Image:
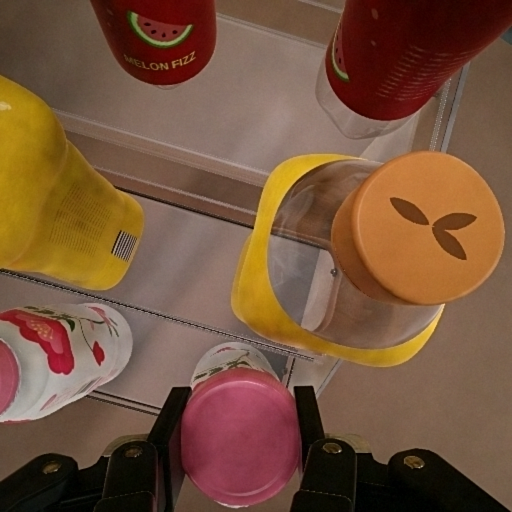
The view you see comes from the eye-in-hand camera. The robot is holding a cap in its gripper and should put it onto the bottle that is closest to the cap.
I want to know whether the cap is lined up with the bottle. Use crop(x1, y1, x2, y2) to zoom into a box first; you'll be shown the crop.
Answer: crop(120, 210, 410, 500)
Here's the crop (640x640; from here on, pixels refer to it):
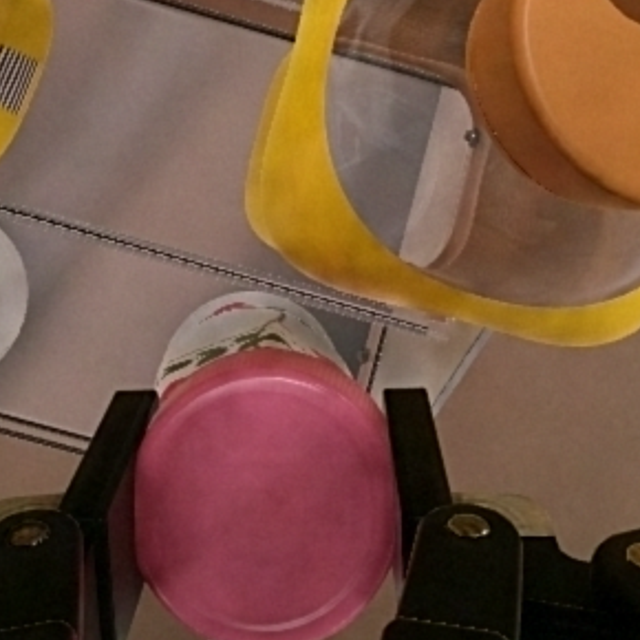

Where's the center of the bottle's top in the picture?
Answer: (263, 558)

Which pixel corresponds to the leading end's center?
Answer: (268, 486)

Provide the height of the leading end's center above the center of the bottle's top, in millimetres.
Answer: 35.0

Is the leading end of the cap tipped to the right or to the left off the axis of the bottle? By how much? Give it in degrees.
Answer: 5.6° right

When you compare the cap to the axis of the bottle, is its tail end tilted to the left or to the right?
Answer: left

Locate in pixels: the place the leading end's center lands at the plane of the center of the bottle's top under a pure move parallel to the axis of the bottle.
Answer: (262, 434)

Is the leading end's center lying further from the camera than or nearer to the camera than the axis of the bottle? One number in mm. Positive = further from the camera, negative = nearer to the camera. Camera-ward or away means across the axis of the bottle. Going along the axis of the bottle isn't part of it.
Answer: -22.1

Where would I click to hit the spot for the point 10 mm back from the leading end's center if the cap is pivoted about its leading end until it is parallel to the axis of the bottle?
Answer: (270, 506)
